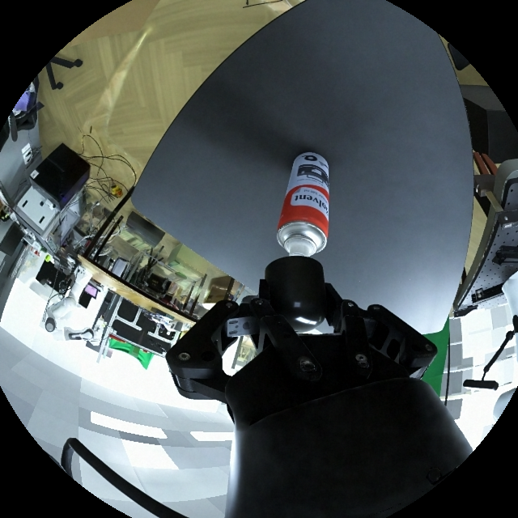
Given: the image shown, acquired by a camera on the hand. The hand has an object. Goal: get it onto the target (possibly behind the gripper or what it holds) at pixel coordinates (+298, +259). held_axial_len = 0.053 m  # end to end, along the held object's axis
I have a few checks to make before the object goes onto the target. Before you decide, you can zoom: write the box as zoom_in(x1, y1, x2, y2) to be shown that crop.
zoom_in(240, 240, 360, 360)
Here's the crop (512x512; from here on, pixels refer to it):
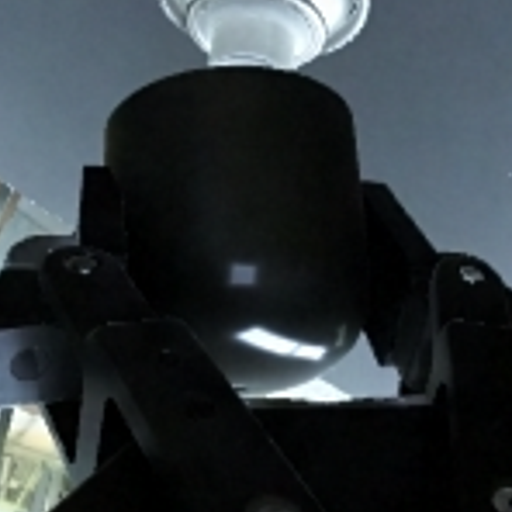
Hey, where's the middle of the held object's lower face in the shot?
(229, 136)
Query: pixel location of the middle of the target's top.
(247, 79)
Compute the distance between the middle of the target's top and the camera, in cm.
18.5 cm
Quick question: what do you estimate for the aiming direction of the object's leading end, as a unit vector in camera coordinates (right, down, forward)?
[0.05, -0.83, 0.56]
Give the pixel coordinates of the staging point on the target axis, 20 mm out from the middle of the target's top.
(233, 160)
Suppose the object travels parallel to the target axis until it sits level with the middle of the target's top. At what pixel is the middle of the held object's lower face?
(239, 78)
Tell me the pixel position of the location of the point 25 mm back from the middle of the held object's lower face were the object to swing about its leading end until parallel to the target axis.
(208, 246)
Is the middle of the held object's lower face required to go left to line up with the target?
No
